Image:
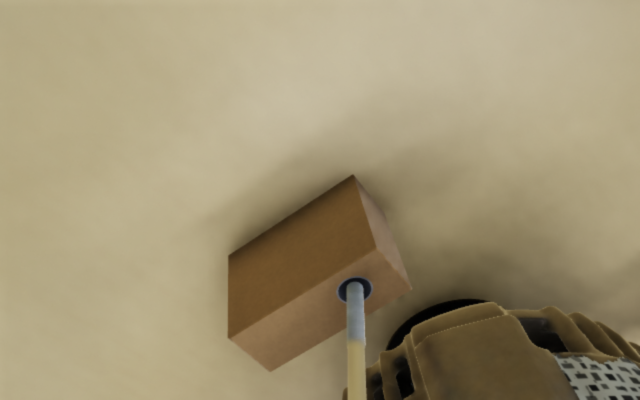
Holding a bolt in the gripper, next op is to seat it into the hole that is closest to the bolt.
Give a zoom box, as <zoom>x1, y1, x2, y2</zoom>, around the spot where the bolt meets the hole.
<zoom>270, 230, 410, 370</zoom>
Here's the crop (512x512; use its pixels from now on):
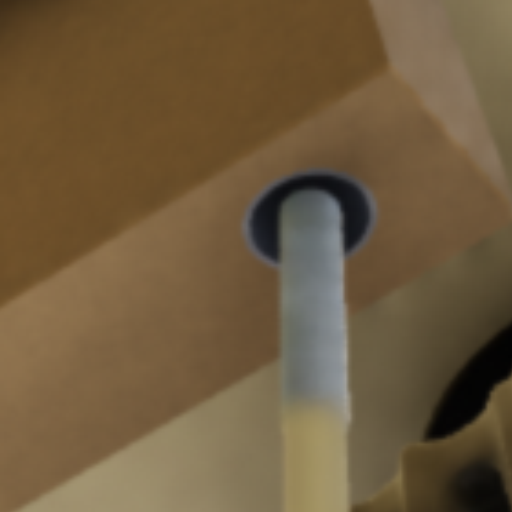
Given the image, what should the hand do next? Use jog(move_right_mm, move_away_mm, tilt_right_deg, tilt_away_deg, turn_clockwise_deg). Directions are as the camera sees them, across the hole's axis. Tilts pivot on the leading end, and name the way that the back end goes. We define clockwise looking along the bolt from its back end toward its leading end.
jog(-0.2, 2.1, 8, 6, 0)
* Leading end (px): [310, 207]
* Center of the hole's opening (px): [310, 221]
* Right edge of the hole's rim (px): [369, 206]
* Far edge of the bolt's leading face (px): [315, 231]
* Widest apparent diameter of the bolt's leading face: 61 px
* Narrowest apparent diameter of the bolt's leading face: 48 px
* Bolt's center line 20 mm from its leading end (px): [313, 382]
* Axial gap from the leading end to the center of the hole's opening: 0.8 mm
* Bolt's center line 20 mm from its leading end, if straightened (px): [357, 394]
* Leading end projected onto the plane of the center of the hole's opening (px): [308, 201]
